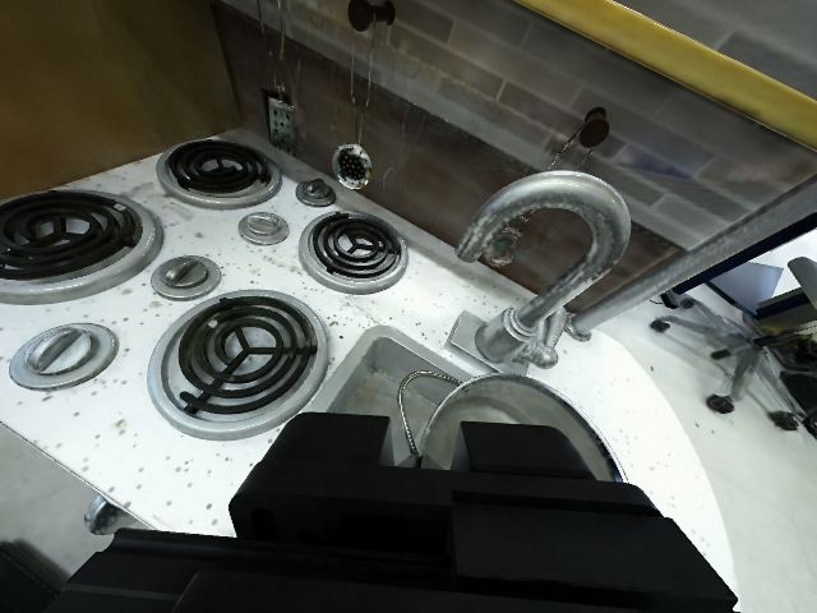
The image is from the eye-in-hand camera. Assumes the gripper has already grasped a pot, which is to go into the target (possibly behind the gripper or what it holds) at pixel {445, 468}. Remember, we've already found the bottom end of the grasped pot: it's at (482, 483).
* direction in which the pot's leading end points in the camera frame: [-0.18, 0.53, 0.83]
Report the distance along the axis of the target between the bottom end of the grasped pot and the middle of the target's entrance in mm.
Hard to tell from this far: probably 27 to 54 mm. A closer look would help.
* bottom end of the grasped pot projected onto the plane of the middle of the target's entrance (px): (462, 481)
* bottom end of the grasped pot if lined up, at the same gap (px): (462, 468)
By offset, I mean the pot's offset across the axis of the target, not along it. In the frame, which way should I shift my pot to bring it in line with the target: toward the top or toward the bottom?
top
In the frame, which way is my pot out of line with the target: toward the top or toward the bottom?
bottom
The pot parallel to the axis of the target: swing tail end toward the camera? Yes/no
no
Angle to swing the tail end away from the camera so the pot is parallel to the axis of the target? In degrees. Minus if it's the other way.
4
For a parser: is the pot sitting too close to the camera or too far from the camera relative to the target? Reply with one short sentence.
It is too far from the camera.
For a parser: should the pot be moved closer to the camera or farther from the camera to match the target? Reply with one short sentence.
It should be moved closer to the camera.
